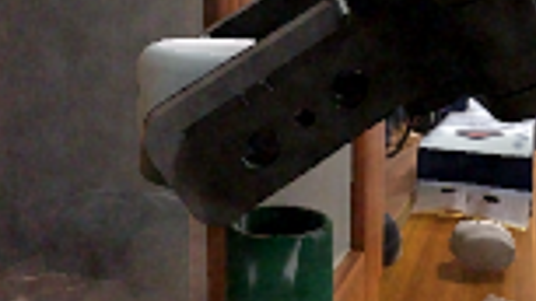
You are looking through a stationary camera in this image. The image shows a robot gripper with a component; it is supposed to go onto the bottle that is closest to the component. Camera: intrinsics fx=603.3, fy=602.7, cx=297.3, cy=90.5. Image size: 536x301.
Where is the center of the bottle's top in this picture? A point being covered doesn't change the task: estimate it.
(279, 221)
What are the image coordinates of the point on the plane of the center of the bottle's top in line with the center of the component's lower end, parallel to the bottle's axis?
(220, 226)
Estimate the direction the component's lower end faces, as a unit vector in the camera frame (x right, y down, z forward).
[-0.05, 0.98, 0.19]
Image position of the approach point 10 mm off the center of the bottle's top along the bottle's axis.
(279, 173)
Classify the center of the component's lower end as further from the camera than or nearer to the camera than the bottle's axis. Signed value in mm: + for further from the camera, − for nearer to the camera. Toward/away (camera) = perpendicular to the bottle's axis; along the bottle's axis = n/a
-3
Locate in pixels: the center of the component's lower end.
(219, 165)
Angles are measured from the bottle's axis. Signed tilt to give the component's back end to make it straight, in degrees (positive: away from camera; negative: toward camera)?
+5°
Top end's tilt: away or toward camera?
toward
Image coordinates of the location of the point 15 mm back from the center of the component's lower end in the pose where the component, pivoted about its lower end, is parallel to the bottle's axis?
(218, 90)
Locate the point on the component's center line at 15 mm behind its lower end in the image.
(221, 91)
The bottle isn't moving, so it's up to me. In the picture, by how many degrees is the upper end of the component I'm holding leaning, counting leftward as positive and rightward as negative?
-2°
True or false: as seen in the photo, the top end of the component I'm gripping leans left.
False
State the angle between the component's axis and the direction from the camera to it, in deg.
72°
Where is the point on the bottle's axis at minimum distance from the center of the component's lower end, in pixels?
(279, 161)
